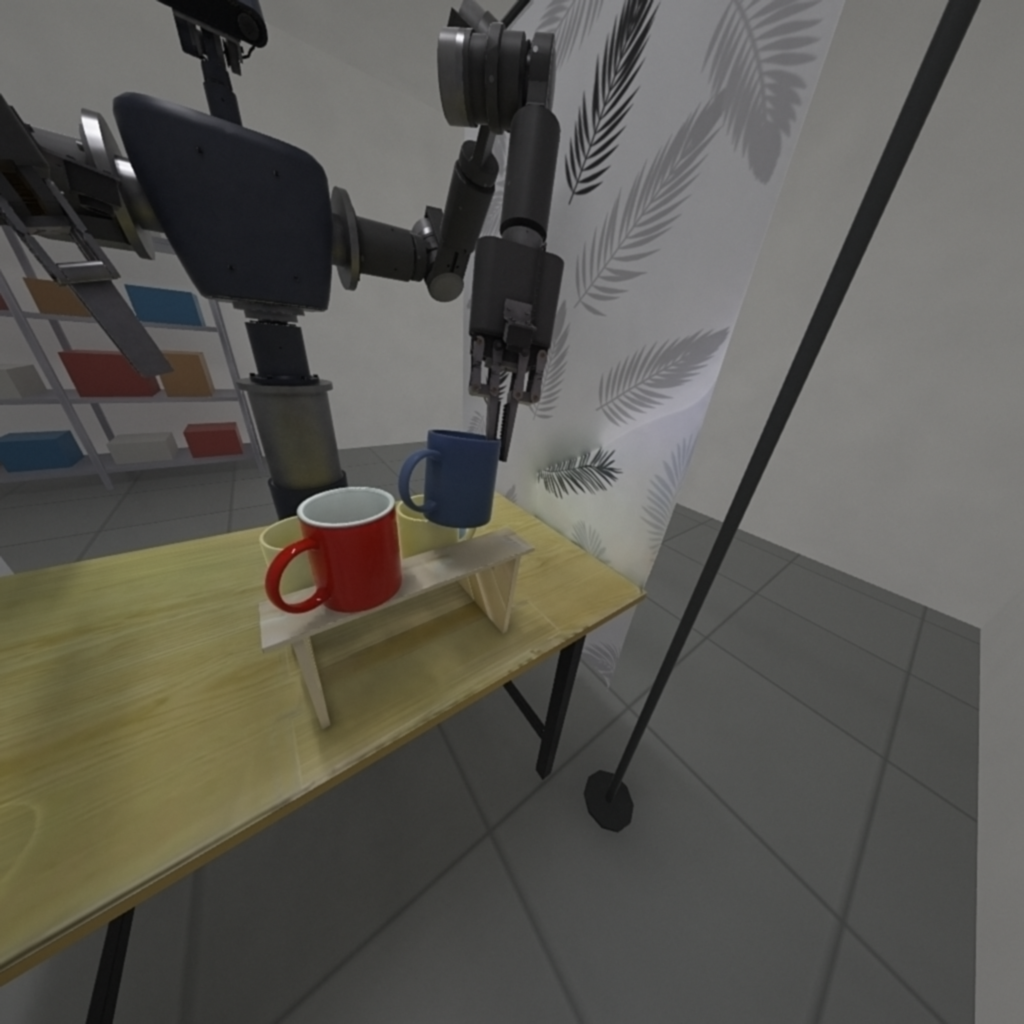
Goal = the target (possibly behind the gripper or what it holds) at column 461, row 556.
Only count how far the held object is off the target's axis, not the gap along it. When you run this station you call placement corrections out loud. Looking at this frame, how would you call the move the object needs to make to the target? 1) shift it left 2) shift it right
2
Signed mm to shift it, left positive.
-5 mm
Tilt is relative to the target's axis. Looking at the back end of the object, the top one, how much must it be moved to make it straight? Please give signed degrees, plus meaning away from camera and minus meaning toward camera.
-8.8°
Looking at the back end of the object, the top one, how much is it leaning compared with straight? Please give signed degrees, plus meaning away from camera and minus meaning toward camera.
+8.8°
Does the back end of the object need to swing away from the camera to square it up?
No
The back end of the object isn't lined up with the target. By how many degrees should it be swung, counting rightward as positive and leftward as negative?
-5.2°
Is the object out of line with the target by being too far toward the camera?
No
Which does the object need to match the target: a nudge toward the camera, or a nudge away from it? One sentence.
It needs a nudge toward the camera.
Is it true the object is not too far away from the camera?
No
